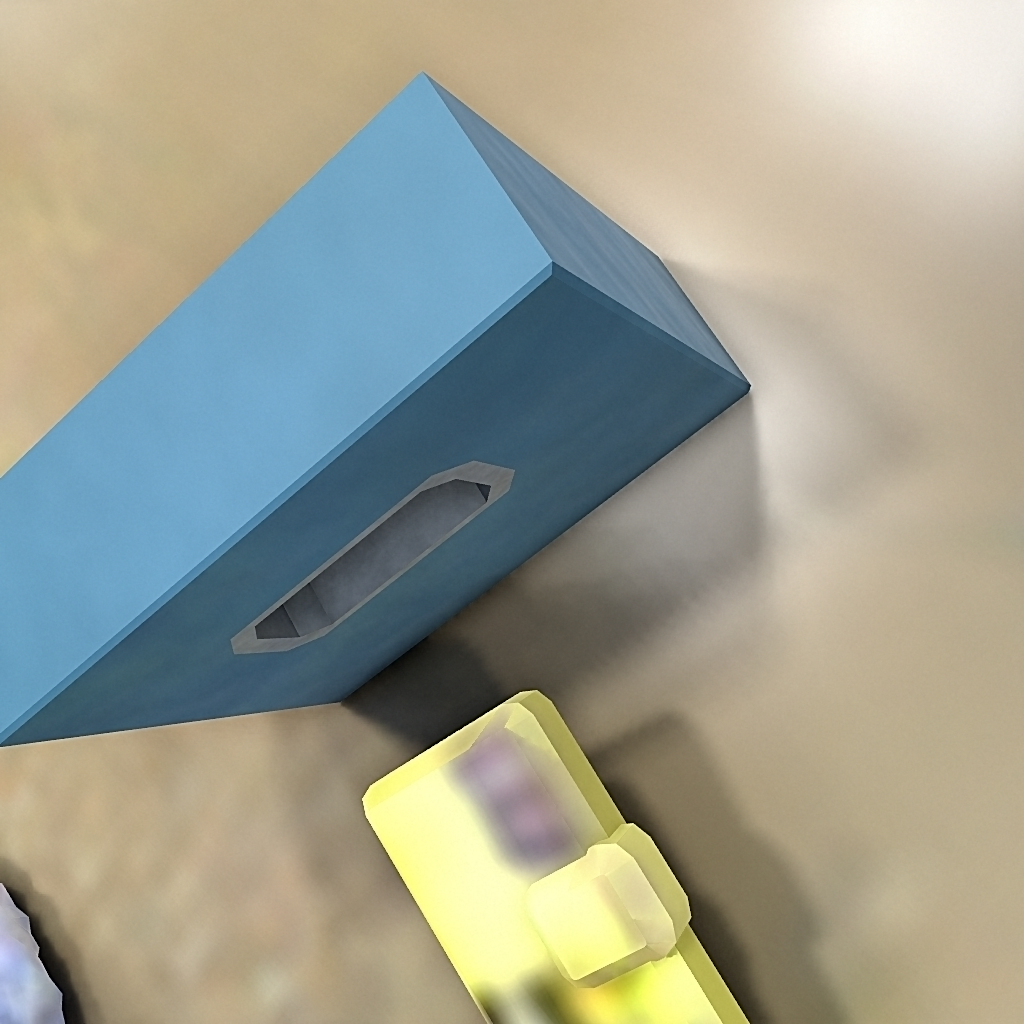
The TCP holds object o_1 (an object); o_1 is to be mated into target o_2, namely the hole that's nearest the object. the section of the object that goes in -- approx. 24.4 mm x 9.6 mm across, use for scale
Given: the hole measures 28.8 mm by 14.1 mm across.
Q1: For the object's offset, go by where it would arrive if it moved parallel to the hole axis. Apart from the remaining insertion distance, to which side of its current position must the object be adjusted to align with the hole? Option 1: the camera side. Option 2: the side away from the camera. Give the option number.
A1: 1
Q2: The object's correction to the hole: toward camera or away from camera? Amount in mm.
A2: Toward camera, 11.4 mm.
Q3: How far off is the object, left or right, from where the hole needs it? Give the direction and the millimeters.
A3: 2.5 mm left
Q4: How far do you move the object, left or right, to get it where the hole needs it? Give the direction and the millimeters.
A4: 2.5 mm right
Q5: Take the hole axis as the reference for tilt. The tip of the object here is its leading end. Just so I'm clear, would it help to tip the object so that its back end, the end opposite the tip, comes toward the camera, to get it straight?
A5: Yes
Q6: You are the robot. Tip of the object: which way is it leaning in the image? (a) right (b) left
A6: b
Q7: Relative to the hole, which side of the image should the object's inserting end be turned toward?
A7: Right
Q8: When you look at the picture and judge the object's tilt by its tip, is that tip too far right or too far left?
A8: The tip is too far left.
